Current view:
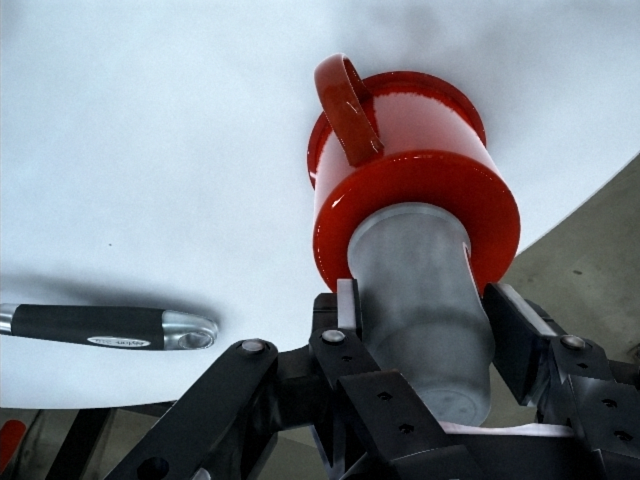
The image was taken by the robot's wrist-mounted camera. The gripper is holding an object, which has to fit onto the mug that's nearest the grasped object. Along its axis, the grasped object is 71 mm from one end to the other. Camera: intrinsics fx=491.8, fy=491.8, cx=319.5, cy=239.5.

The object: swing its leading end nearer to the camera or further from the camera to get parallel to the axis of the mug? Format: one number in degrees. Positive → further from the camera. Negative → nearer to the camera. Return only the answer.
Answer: 1
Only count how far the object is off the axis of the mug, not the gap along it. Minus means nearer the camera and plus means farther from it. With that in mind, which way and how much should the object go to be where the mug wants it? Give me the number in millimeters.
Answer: +1.0 mm
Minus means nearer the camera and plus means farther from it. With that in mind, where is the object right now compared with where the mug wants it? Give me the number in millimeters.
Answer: -1.0 mm
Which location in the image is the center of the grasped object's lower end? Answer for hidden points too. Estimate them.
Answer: [407, 251]
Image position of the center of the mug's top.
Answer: [414, 250]
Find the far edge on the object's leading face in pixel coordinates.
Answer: [416, 295]
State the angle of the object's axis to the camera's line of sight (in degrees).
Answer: 38 degrees
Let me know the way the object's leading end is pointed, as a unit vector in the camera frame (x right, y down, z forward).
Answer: [0.03, -0.58, 0.81]
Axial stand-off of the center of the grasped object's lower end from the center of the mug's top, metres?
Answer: 0.0014 m
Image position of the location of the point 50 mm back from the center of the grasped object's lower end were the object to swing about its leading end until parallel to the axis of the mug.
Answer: [426, 351]
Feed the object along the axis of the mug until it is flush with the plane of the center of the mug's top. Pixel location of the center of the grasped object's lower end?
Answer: [407, 249]
